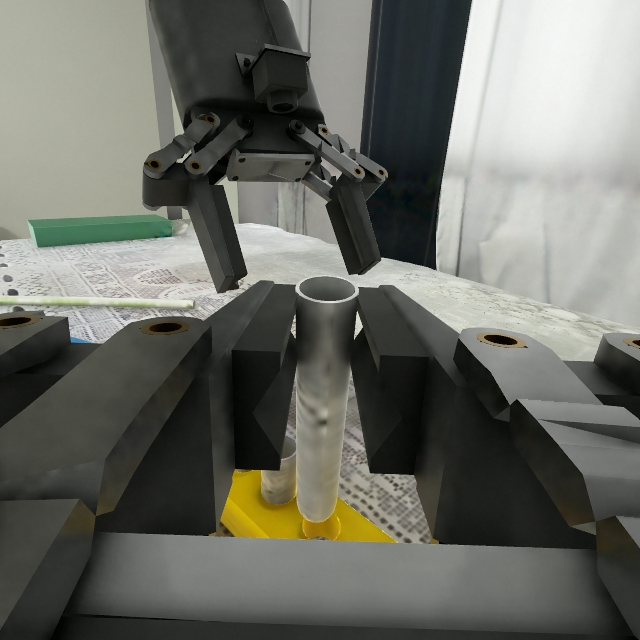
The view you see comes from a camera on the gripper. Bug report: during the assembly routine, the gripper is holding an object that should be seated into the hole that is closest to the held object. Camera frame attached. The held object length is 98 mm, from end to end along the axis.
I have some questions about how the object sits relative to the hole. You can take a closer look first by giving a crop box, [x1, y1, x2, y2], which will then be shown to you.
[170, 340, 450, 620]
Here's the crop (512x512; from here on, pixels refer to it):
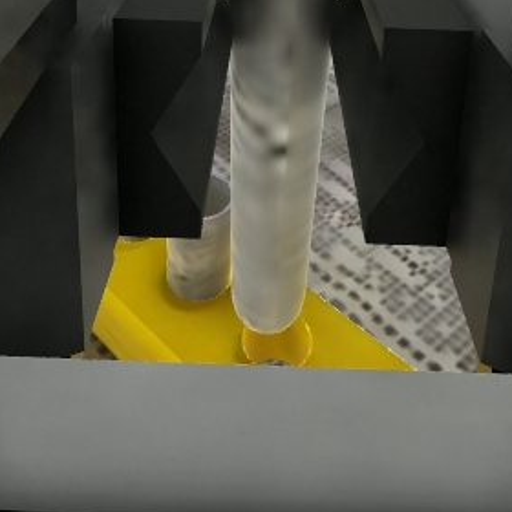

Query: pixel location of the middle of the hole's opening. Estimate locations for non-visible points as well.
(277, 338)

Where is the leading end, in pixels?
(267, 308)

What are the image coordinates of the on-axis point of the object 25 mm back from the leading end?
(271, 233)

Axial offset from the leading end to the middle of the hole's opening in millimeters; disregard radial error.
17.8 mm

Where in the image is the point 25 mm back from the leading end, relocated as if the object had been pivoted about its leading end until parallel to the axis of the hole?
(273, 219)

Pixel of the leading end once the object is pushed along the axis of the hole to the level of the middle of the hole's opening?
(263, 364)

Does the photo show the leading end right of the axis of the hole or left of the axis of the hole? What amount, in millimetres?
2.7 mm left

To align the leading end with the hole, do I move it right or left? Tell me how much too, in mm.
2.7 mm right

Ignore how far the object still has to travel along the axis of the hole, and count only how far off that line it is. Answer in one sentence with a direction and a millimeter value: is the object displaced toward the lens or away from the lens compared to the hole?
It is displaced 6.8 mm toward the lens.

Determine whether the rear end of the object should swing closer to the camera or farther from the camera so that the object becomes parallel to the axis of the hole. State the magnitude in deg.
8° farther

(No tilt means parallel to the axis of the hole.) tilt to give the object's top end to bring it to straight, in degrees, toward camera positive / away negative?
-8°
